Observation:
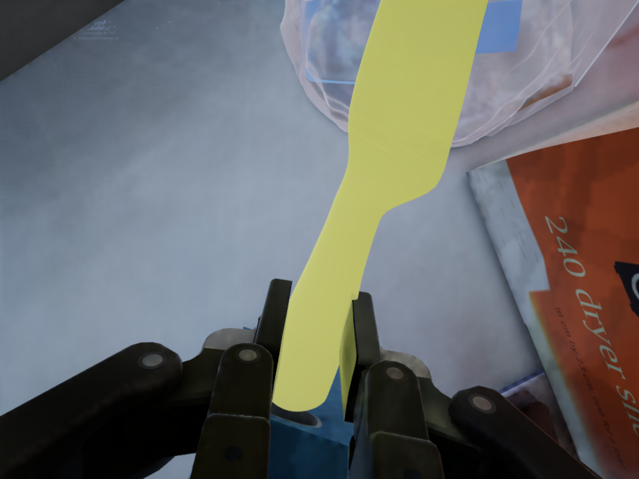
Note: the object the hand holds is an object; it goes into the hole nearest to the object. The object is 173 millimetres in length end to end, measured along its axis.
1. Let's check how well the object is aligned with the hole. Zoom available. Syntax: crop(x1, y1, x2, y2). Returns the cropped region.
crop(140, 160, 440, 460)
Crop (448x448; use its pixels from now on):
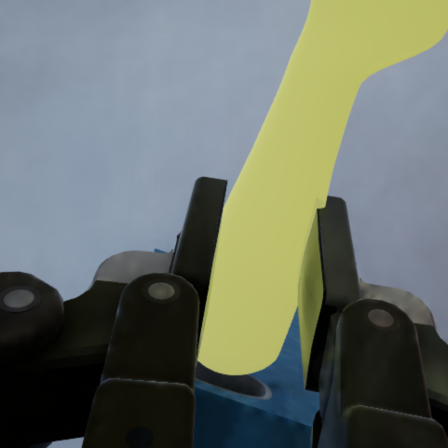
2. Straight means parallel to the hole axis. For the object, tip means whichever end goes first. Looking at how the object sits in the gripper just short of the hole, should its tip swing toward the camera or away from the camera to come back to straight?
Its tip should swing 28° toward the camera.
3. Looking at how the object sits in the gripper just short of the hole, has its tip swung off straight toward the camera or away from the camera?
Its tip has swung 28° away from the camera.
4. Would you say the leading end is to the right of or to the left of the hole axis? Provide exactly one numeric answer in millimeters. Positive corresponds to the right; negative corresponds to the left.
2.2
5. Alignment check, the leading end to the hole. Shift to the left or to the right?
Left
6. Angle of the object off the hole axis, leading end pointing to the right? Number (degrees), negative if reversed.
2
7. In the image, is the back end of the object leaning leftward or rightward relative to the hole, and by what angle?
Leftward, 2°
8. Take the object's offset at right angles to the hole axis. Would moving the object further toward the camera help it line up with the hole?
No
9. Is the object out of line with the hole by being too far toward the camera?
Yes
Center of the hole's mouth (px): (213,372)
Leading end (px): (223,370)
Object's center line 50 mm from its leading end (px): (277,224)
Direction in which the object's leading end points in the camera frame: [-0.26, 0.81, 0.52]
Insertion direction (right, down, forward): [-0.38, 0.92, 0.07]
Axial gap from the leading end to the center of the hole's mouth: 2.3 mm
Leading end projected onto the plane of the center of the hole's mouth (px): (220,378)
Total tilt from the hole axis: 28°
